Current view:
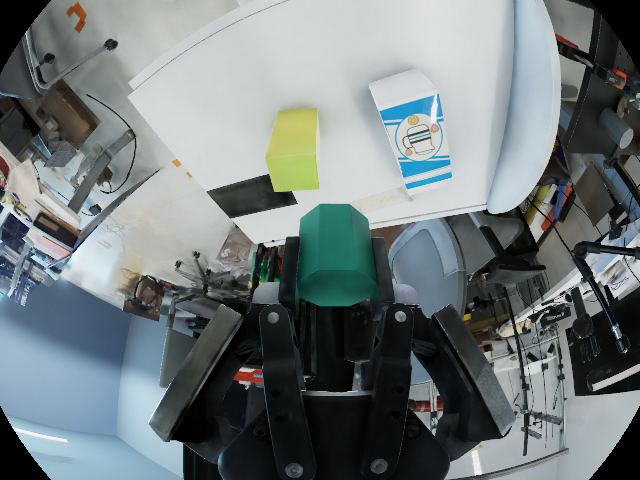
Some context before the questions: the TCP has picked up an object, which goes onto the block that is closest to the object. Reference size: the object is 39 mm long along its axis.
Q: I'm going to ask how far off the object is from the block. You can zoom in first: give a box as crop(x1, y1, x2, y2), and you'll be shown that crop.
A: crop(260, 110, 490, 340)
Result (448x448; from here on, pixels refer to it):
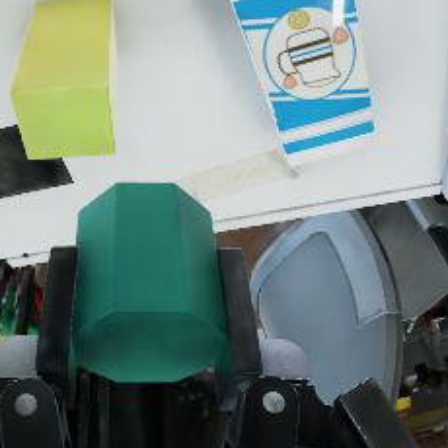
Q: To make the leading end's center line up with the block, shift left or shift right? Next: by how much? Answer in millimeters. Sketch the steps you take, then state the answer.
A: Leading end at (144, 229), block at (64, 126)
Gap along the axis ≈ 30.5 mm
Pushed straight on, it lands at (142, 153)
Its miss has a component of 78.7 px right
Scale that way ≈ 3.15 px/mm
Offset = 78.7 / 3.15 = 25.0 mm
Answer: left, 25.0 mm
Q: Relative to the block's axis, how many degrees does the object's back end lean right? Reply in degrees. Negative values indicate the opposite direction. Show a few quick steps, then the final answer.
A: Leading end at (144, 229)
30 mm back along its center line: (147, 319)
If it were straight, that would be at (147, 324)
The difference has a component of 1.1 px left
At about 3.92 px/mm, that's 1.1 / 3.92 = 0.3 mm
Its back end leans asin(0.3 / 30) = 1° that way, so its leading end points right
Answer: -1
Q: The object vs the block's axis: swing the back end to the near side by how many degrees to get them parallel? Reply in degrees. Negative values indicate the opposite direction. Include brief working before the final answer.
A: Leading end at (144, 229)
30 mm back along its center line: (147, 319)
If it were straight, that would be at (147, 324)
The difference has a component of 4.8 px to the near side
At about 1.71 px/mm, that's 4.8 / 1.71 = 2.8 mm
Its back end leans asin(2.8 / 30) = 5° that way, so its leading end points to the far side
Answer: -5
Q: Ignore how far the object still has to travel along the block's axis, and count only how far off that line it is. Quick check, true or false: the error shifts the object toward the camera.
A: False
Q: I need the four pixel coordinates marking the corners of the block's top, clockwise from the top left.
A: (7, 93), (108, 85), (116, 156), (27, 161)
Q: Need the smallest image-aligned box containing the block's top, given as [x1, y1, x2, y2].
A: [7, 85, 116, 161]
